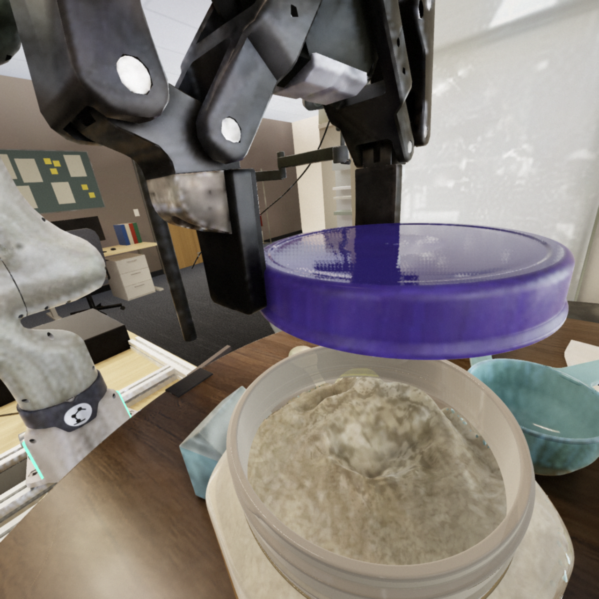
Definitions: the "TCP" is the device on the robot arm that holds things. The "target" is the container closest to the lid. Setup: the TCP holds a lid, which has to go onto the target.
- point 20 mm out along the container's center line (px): [362, 353]
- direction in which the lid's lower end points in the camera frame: [0.08, 0.92, 0.37]

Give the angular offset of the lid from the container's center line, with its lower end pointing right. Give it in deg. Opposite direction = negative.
-1
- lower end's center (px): [389, 284]
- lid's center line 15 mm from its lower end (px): [390, 243]
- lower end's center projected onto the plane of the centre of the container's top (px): [387, 360]
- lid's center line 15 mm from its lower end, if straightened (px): [390, 243]

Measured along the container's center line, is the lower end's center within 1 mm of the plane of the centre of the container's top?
no
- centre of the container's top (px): [363, 406]

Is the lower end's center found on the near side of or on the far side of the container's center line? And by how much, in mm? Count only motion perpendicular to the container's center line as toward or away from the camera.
far side, 27.1 mm

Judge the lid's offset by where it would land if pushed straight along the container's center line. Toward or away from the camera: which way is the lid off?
Away from the camera
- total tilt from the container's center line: 1°
